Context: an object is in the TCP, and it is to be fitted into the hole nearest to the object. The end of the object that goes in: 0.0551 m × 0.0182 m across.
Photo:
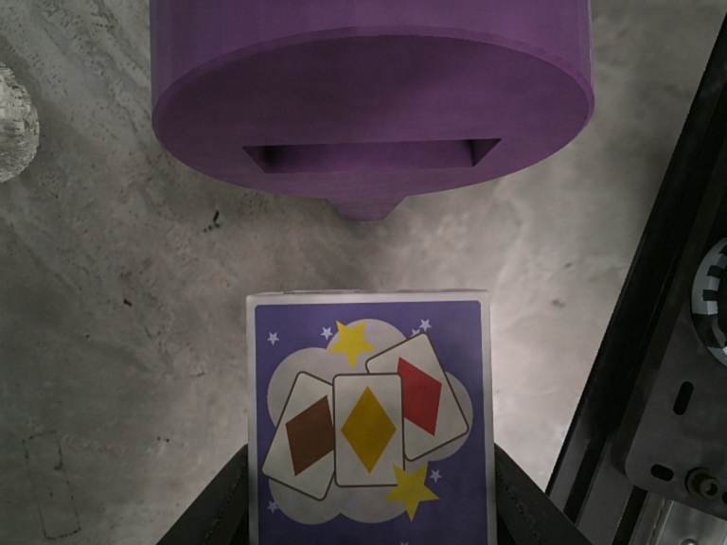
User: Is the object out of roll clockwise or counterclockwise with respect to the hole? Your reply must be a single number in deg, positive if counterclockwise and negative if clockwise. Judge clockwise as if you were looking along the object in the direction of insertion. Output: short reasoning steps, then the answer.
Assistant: Across its leading end, its midline runs from (256, 292) to (477, 287)
Matched to the hole, that would run from (256, 292) to (477, 287)
So it's rolled about 0°
Final answer: 0
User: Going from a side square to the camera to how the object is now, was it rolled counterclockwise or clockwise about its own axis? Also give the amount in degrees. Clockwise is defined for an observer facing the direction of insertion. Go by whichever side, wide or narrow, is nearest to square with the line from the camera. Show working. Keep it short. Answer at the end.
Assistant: Across its leading end, its midline runs from (256, 292) to (477, 287)
Square to the camera, that would run from (256, 292) to (478, 287)
So it's rolled about 1° clockwise
Final answer: clockwise, 1 degree
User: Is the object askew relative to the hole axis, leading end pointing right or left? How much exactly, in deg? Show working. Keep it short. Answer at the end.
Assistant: Leading end at (367, 289)
50 mm back along its center line: (371, 493)
If it were straight, that would be at (373, 492)
The difference has a component of 2.6 px left
At about 4.06 px/mm, that's 2.6 / 4.06 = 0.6 mm
Its back end leans asin(0.6 / 50) = 1° that way, so its leading end points right
Final answer: right, 1 degree
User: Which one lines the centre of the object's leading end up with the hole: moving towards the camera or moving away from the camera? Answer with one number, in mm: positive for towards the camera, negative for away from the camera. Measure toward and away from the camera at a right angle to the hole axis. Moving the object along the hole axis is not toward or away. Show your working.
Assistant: Leading end at (367, 289), hole at (370, 157)
Gap along the axis ≈ 33.0 mm
Pushed straight in, it lands at (362, 157)
Its miss has a component of 0.4 px towards the camera
Scale that way ≈ 1.3 px/mm
Offset = 0.4 / 1.3 = 0.3 mm
Final answer: -0.3
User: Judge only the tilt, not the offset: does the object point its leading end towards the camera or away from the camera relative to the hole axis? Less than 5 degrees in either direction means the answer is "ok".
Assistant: ok
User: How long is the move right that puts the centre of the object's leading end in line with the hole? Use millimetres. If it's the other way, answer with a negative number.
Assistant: 2.0
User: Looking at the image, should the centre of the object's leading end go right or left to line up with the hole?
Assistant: right
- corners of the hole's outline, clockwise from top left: (240, 146), (502, 138), (473, 167), (265, 173)
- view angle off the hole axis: 72 degrees
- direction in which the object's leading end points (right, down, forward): [-0.02, -1.00, 0.02]
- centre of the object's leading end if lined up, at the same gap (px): (375, 289)
